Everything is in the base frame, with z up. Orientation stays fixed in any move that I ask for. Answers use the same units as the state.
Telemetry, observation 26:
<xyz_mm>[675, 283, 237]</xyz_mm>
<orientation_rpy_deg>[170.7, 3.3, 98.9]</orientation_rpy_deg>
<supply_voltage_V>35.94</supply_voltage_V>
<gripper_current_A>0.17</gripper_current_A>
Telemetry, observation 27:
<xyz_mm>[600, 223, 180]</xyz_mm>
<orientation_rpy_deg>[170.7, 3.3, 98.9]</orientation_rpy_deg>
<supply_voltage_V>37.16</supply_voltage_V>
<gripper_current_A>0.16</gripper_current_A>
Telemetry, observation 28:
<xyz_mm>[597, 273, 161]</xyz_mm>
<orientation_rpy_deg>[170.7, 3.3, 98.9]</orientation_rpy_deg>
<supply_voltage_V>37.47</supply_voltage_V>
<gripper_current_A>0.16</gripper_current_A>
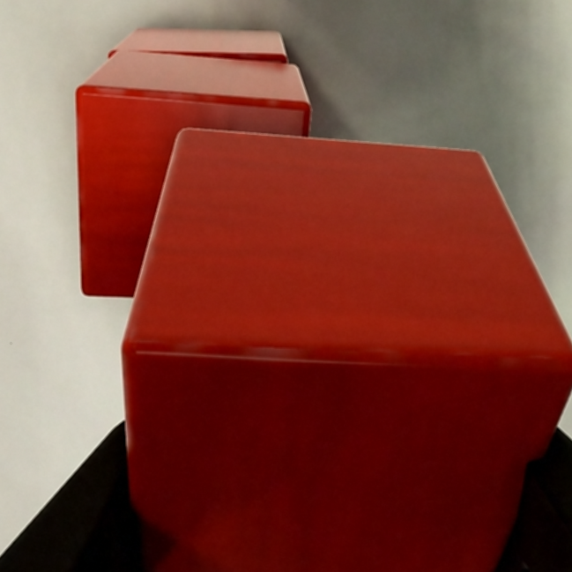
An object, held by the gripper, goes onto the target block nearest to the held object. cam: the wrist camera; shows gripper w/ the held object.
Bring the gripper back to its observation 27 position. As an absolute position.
[600, 223, 180]
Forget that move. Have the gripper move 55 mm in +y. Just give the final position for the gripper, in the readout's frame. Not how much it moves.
[597, 328, 161]
